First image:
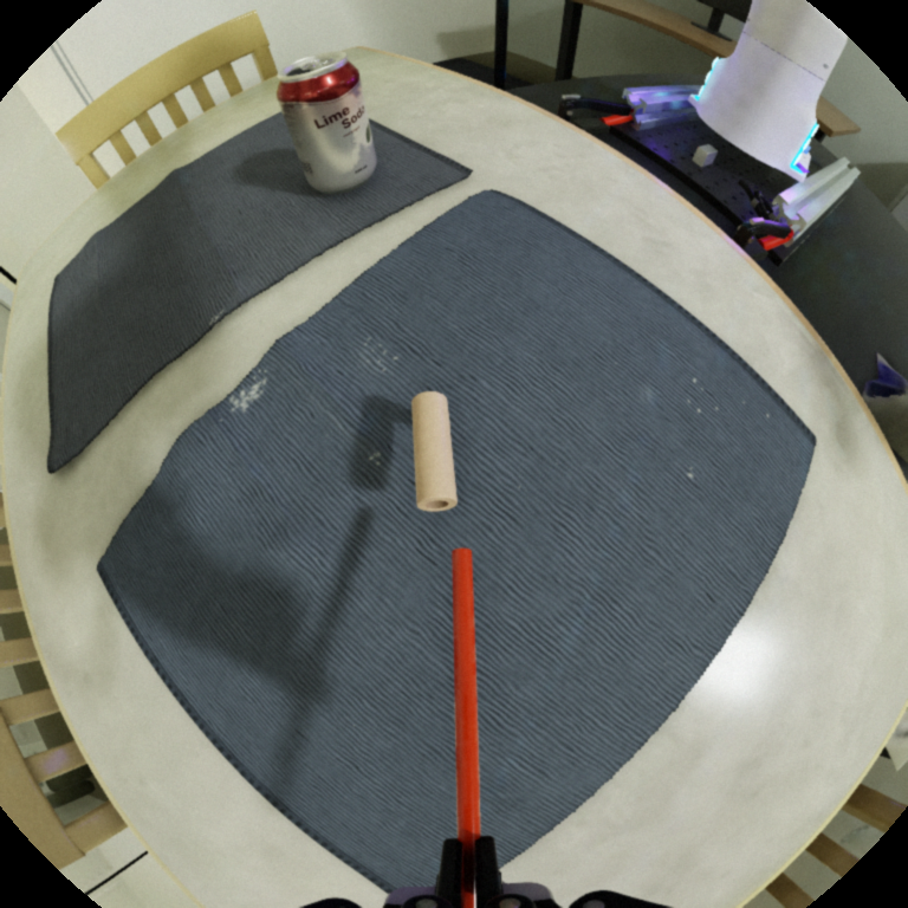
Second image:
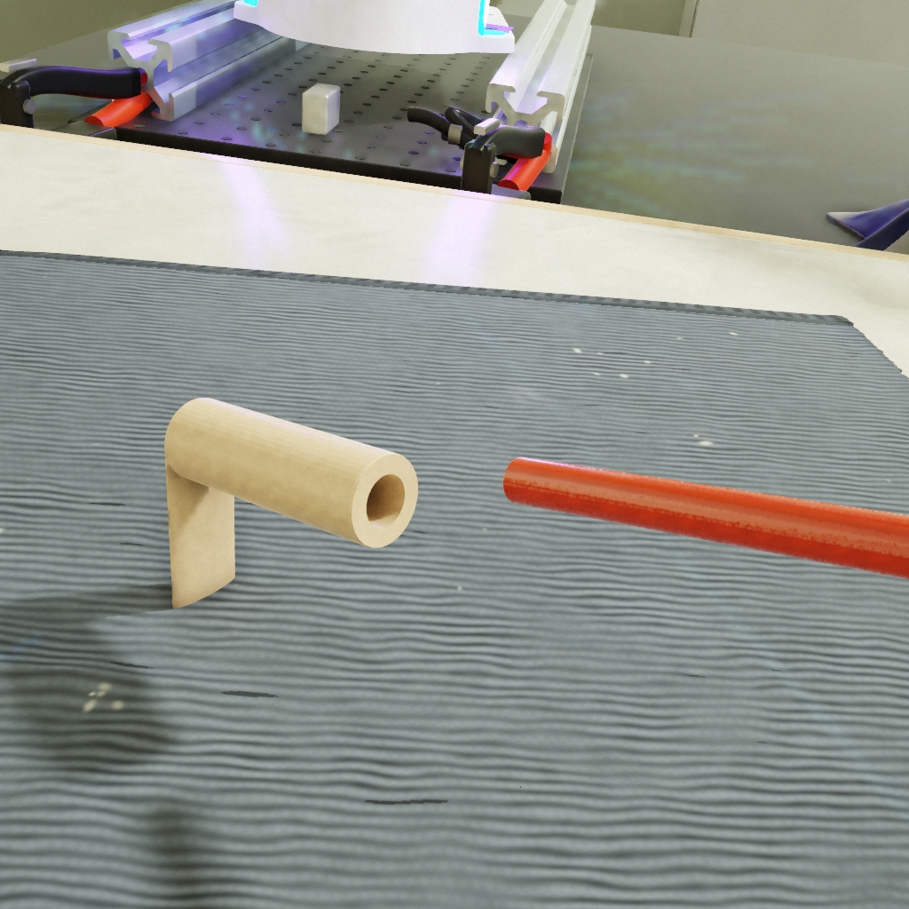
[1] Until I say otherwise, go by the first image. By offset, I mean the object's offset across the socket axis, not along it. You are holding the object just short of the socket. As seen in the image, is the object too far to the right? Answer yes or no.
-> Yes
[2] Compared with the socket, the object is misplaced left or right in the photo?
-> Right
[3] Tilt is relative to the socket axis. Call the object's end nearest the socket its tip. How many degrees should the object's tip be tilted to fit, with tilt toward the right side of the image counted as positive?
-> -4°
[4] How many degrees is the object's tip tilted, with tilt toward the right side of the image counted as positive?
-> 4°
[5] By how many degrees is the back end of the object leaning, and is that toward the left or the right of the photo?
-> 4°, toward the left.
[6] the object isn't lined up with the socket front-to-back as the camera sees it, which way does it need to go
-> back, away from the camera
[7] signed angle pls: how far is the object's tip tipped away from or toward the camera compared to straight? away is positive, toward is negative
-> +8°
